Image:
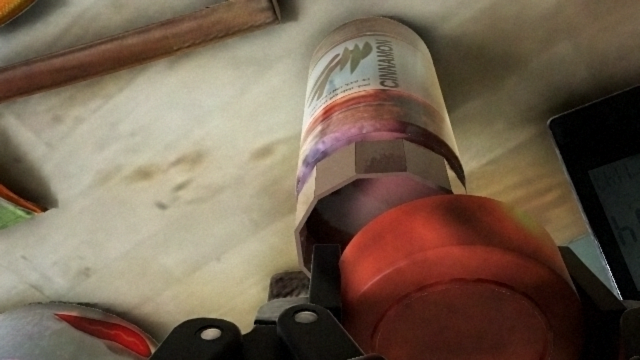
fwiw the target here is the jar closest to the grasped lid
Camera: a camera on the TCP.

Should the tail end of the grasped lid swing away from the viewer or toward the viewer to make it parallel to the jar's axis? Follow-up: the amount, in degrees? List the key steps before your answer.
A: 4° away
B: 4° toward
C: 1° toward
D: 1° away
Leading end at (446, 288)
20 mm back along its center line: (459, 346)
If it were straight, that would be at (458, 350)
The difference has a component of 4.0 px toward the viewer
At about 2.91 px/mm, that's 4.0 / 2.91 = 1.4 mm
Its tail end leans asin(1.4 / 20) = 4° that way, so its leading end points away from the viewer
Final answer: A
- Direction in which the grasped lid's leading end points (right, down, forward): [0.03, -0.50, 0.86]
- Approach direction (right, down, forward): [0.04, -0.56, 0.83]
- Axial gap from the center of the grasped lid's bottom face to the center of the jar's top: 18.1 mm
